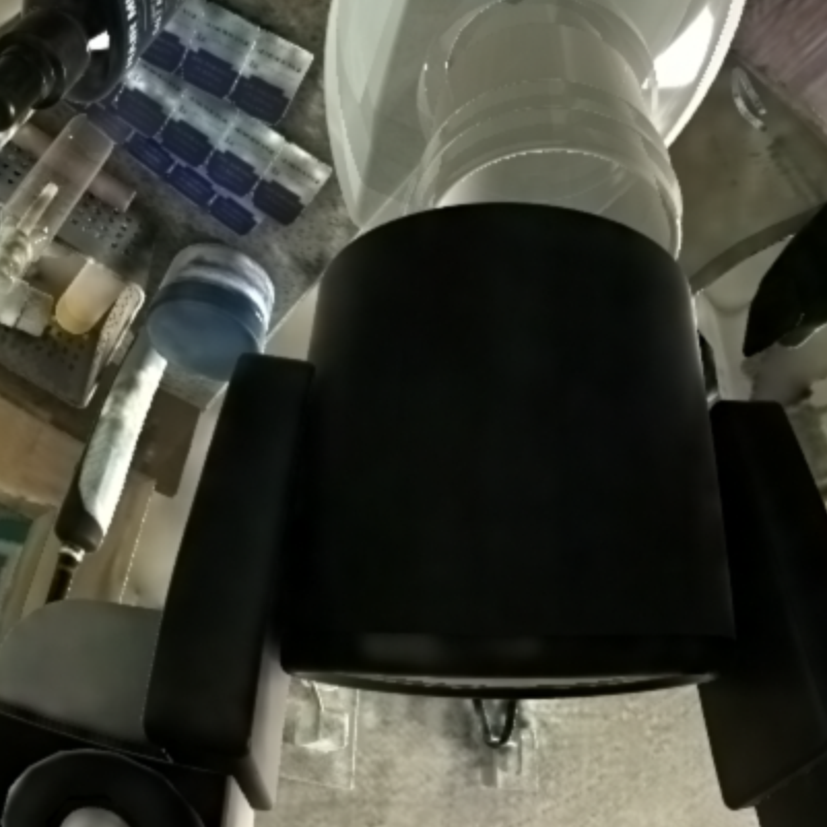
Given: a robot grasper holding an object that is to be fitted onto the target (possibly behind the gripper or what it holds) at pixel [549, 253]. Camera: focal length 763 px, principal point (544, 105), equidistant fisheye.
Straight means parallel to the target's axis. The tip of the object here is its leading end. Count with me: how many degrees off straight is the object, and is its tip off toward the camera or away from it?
12 degrees, toward the camera.
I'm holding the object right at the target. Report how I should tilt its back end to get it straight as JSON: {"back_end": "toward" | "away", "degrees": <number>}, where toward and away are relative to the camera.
{"back_end": "toward", "degrees": 12}
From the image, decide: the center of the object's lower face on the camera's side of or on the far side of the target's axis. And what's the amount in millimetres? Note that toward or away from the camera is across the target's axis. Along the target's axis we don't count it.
camera's side, 3.2 mm
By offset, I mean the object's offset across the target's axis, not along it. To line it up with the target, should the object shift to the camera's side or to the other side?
the other side
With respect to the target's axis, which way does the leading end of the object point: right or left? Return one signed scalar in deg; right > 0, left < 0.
2
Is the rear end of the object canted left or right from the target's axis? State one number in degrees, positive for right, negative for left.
-2
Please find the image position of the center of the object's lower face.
(504, 315)
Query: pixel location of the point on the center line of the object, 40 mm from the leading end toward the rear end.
(503, 683)
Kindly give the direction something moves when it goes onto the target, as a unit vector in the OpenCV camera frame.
[-0.05, -0.51, 0.86]
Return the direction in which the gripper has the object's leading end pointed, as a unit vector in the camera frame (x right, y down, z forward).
[-0.02, -0.68, 0.73]
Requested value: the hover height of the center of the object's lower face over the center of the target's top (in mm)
13.5 mm
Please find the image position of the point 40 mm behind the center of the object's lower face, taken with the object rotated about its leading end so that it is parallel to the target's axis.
(515, 666)
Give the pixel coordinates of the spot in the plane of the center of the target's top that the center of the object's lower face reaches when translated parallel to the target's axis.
(502, 237)
